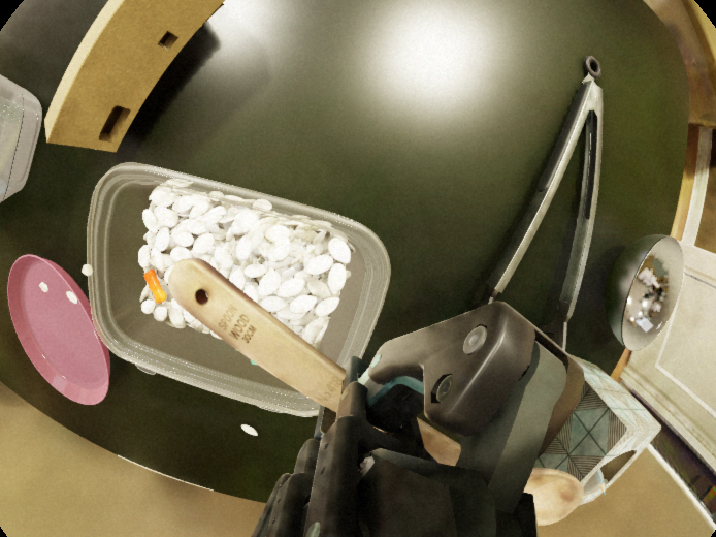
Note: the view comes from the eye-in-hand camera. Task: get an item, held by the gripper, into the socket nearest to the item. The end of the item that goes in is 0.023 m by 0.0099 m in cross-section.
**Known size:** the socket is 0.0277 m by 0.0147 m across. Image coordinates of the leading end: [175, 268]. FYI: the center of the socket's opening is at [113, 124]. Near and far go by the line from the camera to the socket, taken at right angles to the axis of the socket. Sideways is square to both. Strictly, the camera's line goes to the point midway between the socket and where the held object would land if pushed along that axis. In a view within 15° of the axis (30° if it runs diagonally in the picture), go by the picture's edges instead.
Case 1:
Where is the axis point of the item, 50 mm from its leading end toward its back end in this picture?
[257, 335]
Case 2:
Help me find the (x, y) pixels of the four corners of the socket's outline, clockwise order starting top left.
[114, 104], [131, 109], [113, 143], [96, 140]
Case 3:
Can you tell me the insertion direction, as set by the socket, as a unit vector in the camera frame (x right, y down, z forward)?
[-0.65, -0.75, 0.06]
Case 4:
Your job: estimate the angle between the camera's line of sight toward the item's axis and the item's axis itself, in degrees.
64°
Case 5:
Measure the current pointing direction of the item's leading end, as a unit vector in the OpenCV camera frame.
[-0.81, -0.58, -0.06]
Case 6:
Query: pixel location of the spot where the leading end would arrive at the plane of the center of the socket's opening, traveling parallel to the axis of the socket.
[105, 127]
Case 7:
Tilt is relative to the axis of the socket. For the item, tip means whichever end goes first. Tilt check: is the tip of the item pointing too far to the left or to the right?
left
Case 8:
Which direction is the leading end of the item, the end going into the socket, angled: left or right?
left
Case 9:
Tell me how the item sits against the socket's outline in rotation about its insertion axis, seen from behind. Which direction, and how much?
Clockwise, 9 degrees
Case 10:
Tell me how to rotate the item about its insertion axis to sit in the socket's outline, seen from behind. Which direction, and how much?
Counterclockwise, 9 degrees
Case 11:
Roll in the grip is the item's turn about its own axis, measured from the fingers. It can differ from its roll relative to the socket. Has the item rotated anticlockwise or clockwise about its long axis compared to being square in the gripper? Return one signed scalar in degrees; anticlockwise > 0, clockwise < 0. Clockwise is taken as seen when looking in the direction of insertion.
2
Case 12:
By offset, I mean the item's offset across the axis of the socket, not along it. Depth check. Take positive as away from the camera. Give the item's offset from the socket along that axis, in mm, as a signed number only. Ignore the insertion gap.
-2
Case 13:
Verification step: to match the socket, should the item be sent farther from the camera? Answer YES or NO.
YES
